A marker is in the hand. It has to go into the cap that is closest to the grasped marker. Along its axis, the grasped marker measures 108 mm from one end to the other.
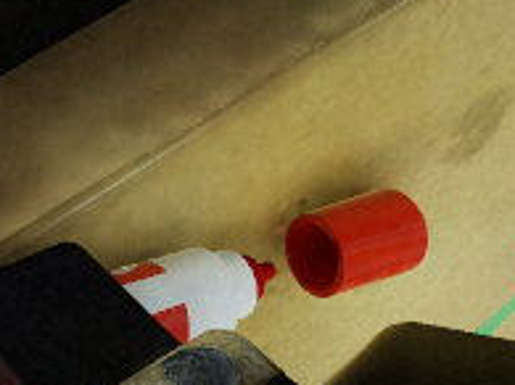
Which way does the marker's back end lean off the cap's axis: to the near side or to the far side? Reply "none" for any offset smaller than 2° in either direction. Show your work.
Leading end at (270, 269)
20 mm back along its center line: (190, 299)
If it were straight, that would be at (182, 298)
The difference has a component of 6.5 px to the near side
At about 2.8 px/mm, that's 6.5 / 2.8 = 2.3 mm
Its back end leans asin(2.3 / 20) = 7° that way, so its leading end points to the far side
Answer: Near side
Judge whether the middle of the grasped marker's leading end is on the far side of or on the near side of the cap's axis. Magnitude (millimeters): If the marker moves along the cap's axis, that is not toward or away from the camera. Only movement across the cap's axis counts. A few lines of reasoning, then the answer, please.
Leading end at (270, 269), cap at (312, 256)
Gap along the axis ≈ 7.3 mm
Pushed straight in, it lands at (299, 260)
Its miss has a component of 13.8 px to the far side
Scale that way ≈ 3.29 px/mm
Offset = 13.8 / 3.29 = 4.2 mm
Answer: 4.2 mm to the far side
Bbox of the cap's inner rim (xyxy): [288, 221, 338, 290]
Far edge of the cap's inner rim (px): (291, 263)
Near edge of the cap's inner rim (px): (335, 249)
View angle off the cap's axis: 50°
